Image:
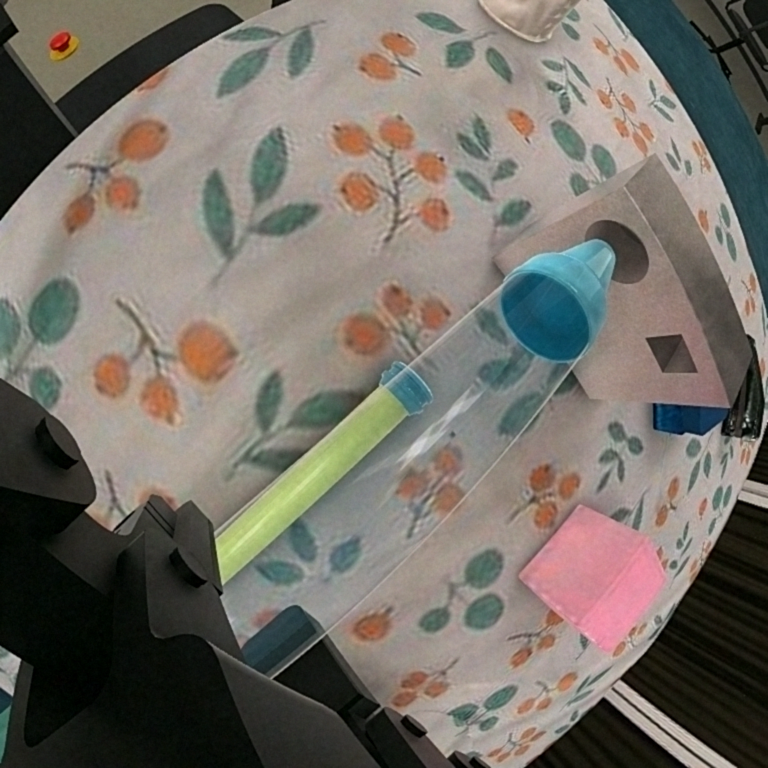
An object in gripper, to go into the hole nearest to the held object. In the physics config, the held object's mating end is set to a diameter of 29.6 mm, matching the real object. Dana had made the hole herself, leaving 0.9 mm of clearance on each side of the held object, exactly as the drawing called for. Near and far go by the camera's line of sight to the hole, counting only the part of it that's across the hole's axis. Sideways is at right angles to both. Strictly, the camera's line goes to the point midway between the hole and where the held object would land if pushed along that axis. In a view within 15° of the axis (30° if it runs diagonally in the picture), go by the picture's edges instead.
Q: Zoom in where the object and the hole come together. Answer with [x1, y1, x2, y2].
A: [308, 80, 768, 540]
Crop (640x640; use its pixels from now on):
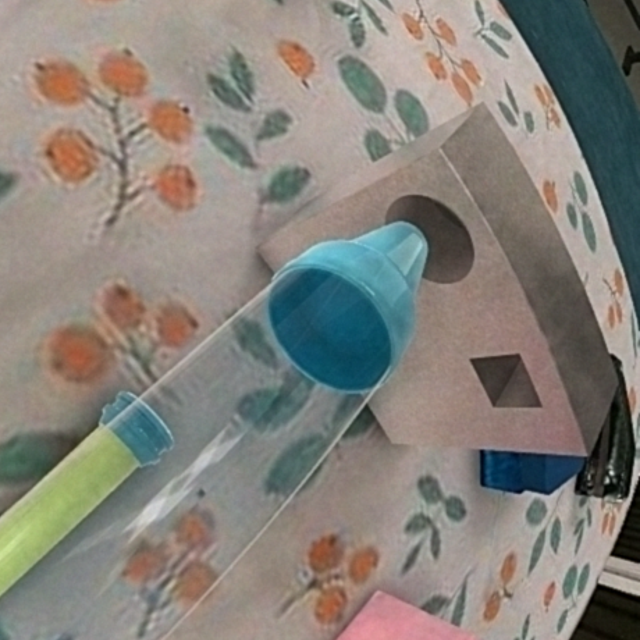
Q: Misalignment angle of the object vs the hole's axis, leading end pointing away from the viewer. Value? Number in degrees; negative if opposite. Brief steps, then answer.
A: If it were straight, the object would be seen about 45° from end-on
It's seen about 33° from end-on
Its tail end leans 45 - 33 = 12° toward the viewer, so its leading end points away from the viewer
Answer: 12
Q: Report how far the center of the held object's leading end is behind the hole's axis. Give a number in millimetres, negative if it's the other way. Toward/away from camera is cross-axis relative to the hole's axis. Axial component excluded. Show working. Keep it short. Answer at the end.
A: Leading end at (406, 242), hole at (428, 240)
Gap along the axis ≈ 22.9 mm
Pushed straight in, it lands at (441, 202)
Its miss has a component of 36.6 px toward the viewer
Scale that way ≈ 2.42 px/mm
Offset = 36.6 / 2.42 = 15.1 mm
Answer: -15.1
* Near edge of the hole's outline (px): (453, 211)
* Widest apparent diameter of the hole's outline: 104 px
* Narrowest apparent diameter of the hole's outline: 71 px
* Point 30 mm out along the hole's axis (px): (382, 295)
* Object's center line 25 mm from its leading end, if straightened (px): (358, 297)
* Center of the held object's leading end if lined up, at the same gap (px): (394, 281)
